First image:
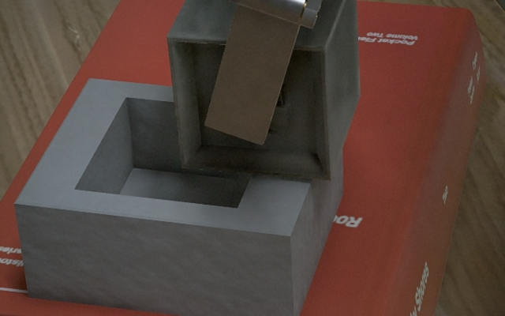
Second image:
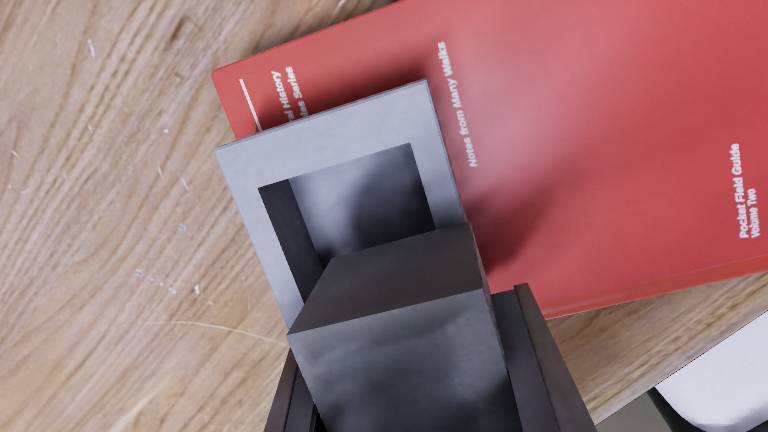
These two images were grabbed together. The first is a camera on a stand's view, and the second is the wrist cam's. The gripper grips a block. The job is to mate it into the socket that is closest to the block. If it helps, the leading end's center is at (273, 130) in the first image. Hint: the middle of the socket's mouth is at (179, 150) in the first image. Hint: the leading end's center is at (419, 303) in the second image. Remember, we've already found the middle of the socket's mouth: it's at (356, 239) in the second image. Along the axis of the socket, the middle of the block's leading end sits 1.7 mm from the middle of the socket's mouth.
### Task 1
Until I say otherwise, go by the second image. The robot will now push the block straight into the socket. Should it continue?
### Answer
Not yet. Shift the block 28.6 mm to the left and 19.5 mm nearer to the camera. Then push it straight in.
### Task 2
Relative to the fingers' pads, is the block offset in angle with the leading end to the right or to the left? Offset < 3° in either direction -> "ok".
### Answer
ok
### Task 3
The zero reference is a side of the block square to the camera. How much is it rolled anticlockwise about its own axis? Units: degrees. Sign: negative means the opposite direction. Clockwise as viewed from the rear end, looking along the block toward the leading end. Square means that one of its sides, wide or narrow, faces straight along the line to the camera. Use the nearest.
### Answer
+22
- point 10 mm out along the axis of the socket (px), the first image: (177, 127)
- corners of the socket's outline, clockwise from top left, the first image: (125, 97), (278, 112), (237, 208), (74, 189)
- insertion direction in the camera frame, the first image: [0.05, 0.82, 0.57]
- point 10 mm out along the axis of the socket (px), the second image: (352, 249)
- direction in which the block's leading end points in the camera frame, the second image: [0.12, -0.30, 0.95]
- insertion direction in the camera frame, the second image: [0.11, -0.31, 0.94]
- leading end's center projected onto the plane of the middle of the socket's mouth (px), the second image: (419, 301)
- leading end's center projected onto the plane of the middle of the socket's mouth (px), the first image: (273, 134)
